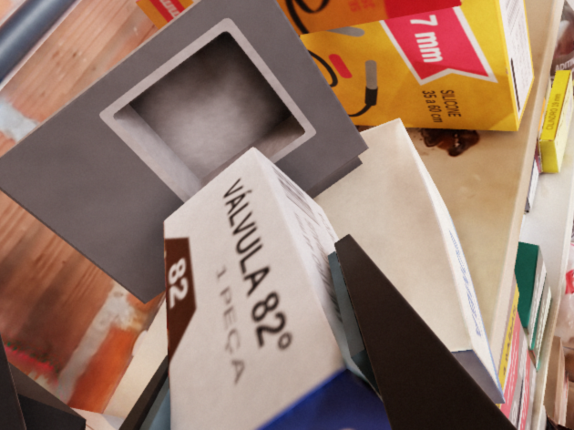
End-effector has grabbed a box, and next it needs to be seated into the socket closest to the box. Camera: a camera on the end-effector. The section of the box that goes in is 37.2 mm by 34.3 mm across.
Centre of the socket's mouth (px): (214, 124)
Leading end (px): (246, 214)
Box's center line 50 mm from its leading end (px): (286, 354)
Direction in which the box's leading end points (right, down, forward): [-0.23, -0.47, 0.85]
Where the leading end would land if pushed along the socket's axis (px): (244, 204)
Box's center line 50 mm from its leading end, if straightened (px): (272, 343)
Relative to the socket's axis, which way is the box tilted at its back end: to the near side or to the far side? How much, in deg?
Far side, 4.8°
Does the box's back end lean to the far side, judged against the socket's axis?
Yes
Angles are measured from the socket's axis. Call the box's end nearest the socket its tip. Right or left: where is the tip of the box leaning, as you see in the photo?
left
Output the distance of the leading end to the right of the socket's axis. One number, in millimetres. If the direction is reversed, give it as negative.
5.1
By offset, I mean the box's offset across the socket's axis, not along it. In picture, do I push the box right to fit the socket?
No
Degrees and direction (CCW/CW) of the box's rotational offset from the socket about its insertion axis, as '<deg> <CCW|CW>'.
4.9 CCW
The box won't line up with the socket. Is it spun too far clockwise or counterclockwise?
It's spun 4.9° too far counterclockwise.
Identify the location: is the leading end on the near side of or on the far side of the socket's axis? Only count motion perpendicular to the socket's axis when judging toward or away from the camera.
Far side
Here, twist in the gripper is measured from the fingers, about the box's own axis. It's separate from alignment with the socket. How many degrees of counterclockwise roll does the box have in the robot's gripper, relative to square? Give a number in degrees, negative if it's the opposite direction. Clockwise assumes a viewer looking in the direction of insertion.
5.4
